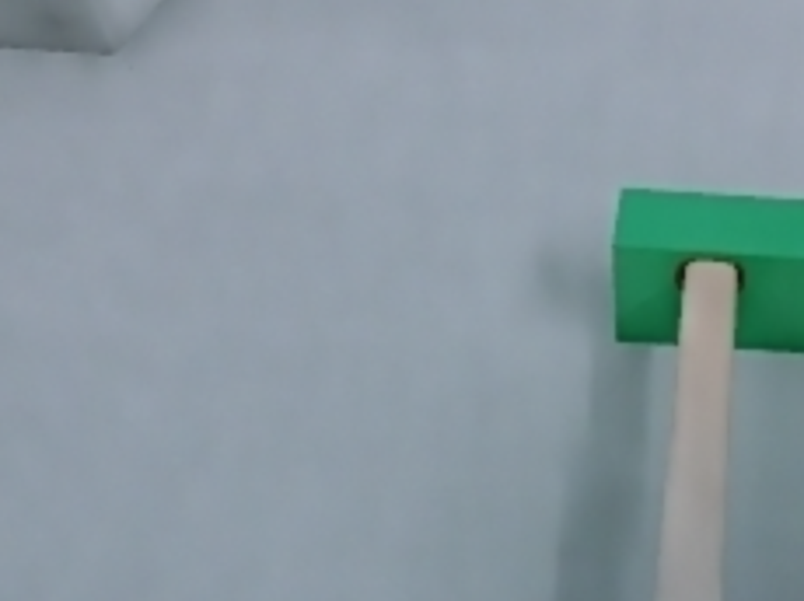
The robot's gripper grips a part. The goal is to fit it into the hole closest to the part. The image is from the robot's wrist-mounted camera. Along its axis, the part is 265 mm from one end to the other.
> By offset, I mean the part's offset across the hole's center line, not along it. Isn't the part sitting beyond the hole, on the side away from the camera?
No

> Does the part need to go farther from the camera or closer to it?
Farther from the camera, by 2.4 mm.

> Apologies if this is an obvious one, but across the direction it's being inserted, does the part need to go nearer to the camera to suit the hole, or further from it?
further
